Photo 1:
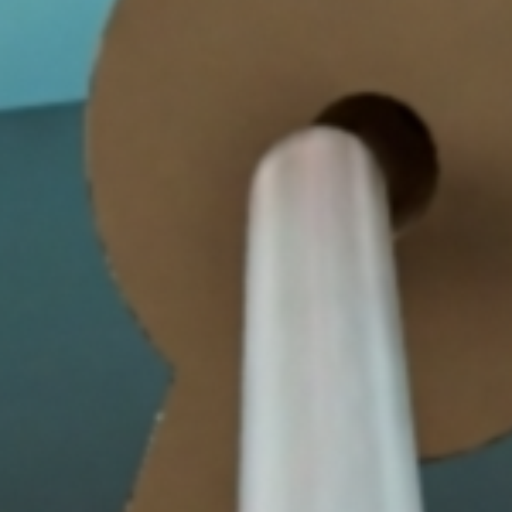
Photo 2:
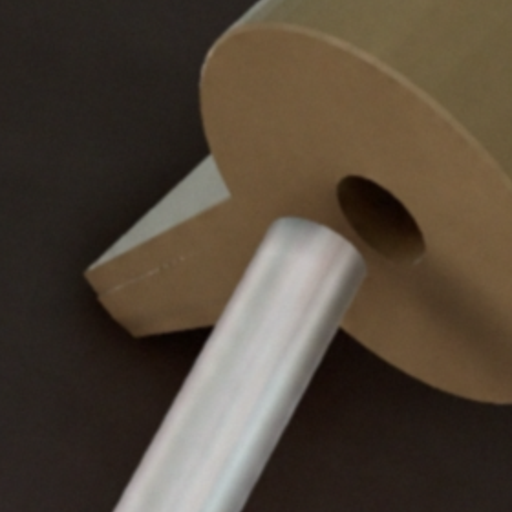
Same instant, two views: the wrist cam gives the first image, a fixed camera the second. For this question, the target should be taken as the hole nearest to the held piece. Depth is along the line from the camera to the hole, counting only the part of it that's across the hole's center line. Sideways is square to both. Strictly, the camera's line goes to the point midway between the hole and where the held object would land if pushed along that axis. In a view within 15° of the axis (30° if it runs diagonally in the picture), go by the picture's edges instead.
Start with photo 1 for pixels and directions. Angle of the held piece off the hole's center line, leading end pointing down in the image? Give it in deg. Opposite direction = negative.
-2
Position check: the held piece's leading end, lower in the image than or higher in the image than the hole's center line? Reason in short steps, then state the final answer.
Leading end at (317, 198), hole at (368, 168)
Gap along the axis ≈ 7.2 mm
Pushed straight in, it lands at (338, 177)
Its miss has a component of 10.7 px down in the image
Scale that way ≈ 12.23 px/mm
Offset = 10.7 / 12.23 = 0.9 mm
So: lower
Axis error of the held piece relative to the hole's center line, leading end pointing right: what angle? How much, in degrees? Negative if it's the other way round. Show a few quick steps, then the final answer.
Leading end at (317, 198)
50 mm back along its center line: (326, 419)
If it were straight, that would be at (133, 384)
The difference has a component of 187.0 px right
At about 14.08 px/mm, that's 187.0 / 14.08 = 13.3 mm
Its back end leans asin(13.3 / 50) = 15° that way, so its leading end points left
So: -15
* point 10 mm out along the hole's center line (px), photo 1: (340, 198)
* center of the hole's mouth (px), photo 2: (380, 220)
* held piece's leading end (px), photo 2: (318, 249)
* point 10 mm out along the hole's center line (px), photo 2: (321, 278)
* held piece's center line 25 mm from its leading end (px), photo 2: (216, 439)
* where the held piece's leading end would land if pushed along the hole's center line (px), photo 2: (361, 208)
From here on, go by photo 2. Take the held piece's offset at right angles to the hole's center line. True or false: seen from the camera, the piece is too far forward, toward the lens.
False
